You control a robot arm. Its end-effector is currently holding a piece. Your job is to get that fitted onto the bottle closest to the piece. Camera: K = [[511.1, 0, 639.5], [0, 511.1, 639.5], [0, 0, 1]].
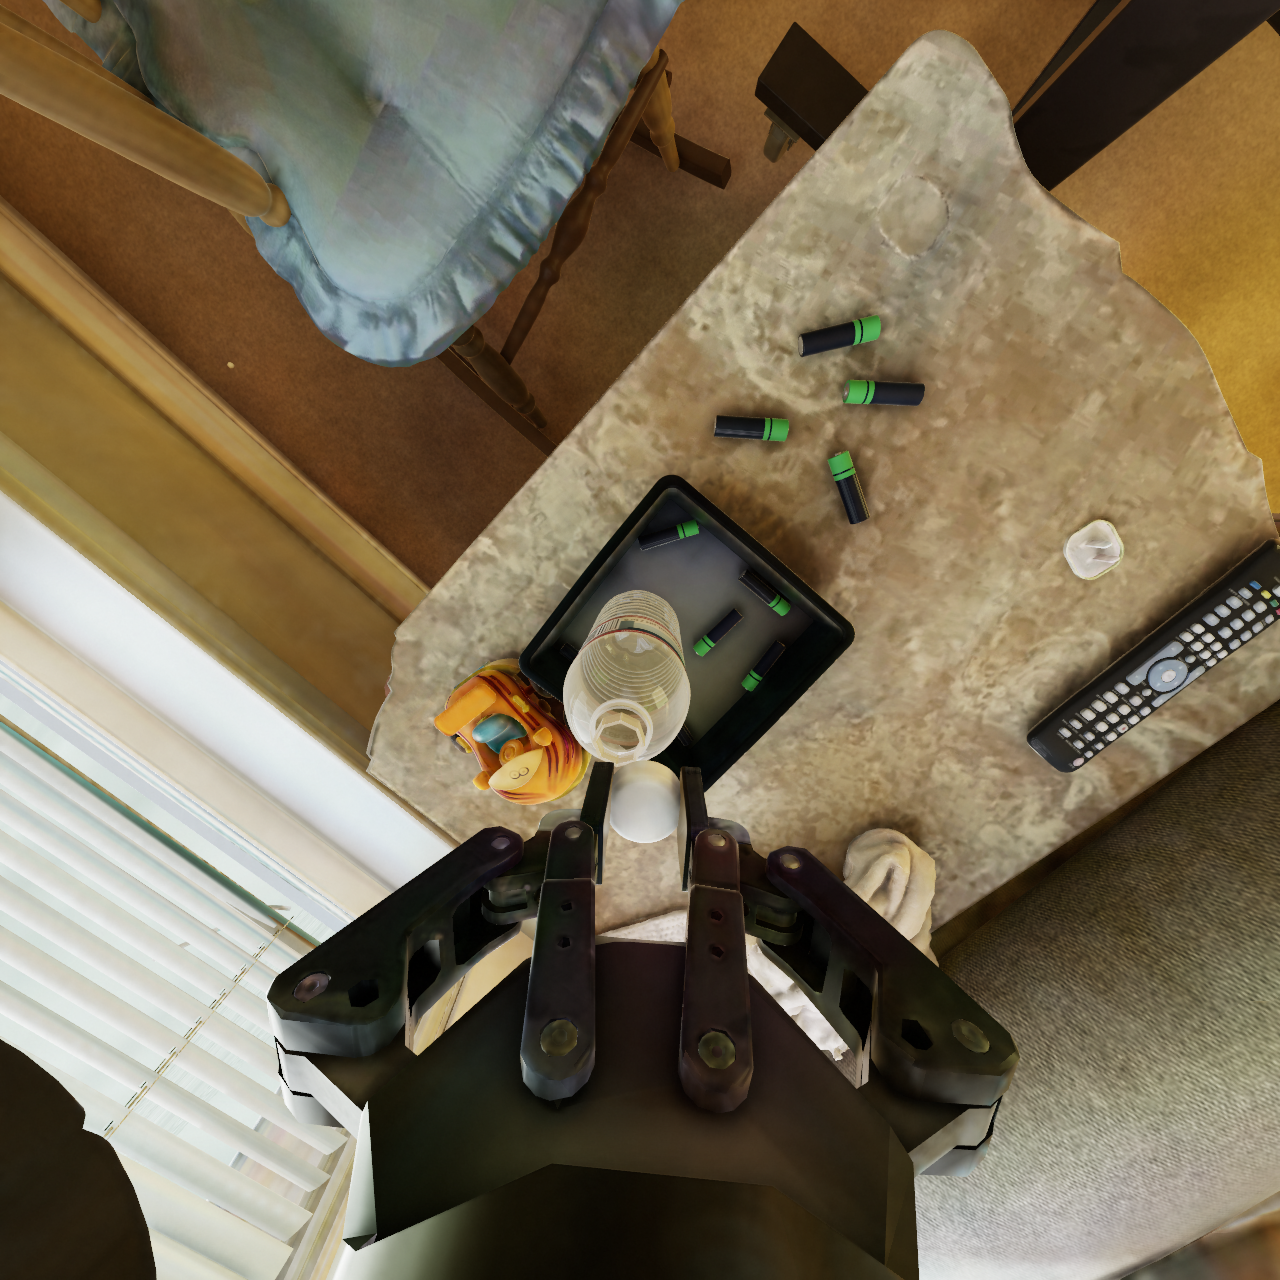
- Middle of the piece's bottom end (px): [644, 794]
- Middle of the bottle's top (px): [618, 743]
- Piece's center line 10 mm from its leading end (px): [644, 810]
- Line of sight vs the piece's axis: 31°
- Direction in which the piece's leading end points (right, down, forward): [0.03, -0.25, 0.97]
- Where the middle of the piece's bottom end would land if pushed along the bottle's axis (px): [646, 752]
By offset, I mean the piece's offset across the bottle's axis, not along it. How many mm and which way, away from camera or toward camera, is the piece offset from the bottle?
2.3 mm away from the camera.
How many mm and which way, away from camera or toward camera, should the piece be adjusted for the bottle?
2.3 mm toward the camera.
